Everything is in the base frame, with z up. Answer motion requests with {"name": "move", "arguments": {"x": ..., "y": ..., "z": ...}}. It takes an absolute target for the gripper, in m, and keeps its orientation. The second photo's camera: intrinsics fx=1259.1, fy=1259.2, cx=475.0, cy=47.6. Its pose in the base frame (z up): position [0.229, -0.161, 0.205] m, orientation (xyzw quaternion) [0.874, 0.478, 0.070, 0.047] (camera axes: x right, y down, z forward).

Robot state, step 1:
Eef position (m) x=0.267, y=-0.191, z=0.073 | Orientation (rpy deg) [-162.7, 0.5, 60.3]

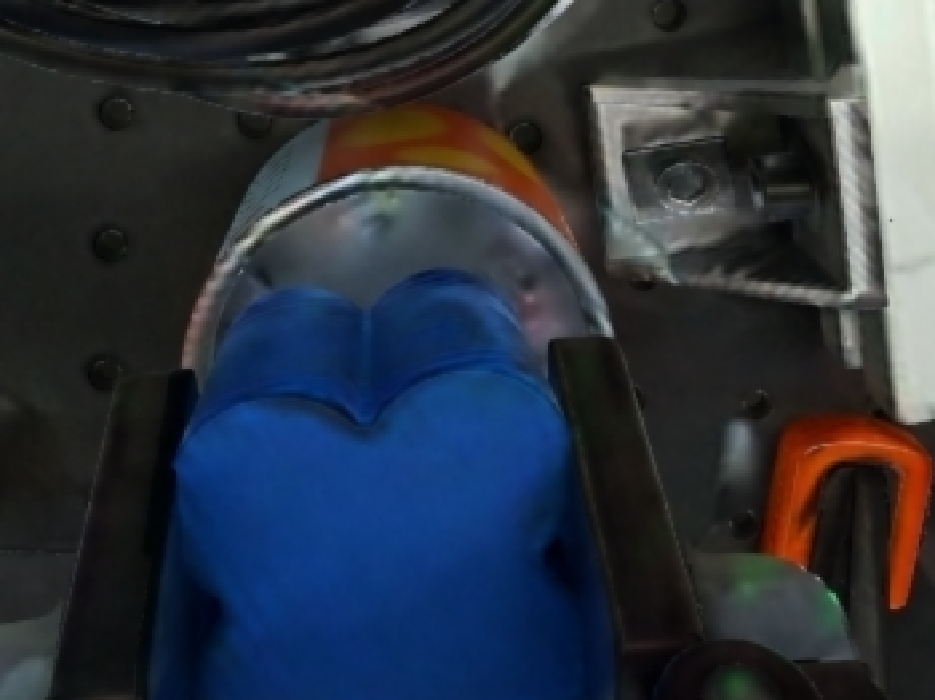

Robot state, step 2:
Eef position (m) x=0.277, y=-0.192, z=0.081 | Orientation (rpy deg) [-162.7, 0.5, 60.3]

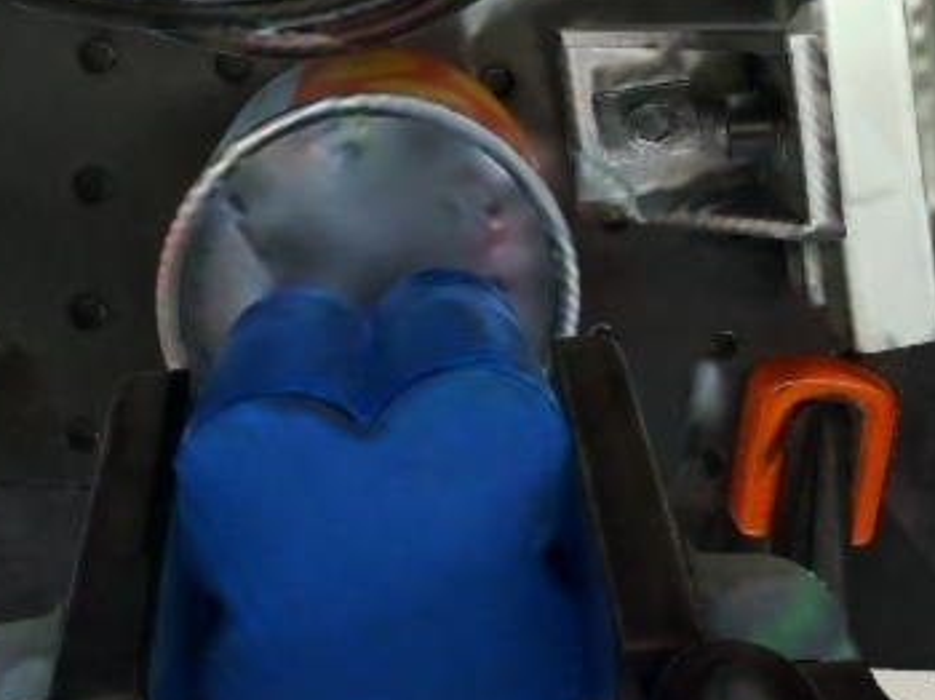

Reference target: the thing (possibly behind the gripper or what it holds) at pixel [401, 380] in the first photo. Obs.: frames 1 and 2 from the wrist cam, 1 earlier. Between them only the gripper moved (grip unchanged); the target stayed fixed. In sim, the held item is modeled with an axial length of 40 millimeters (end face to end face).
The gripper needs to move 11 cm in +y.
{"name": "move", "arguments": {"x": 0.277, "y": -0.082, "z": 0.081}}
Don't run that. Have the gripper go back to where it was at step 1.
{"name": "move", "arguments": {"x": 0.267, "y": -0.191, "z": 0.073}}
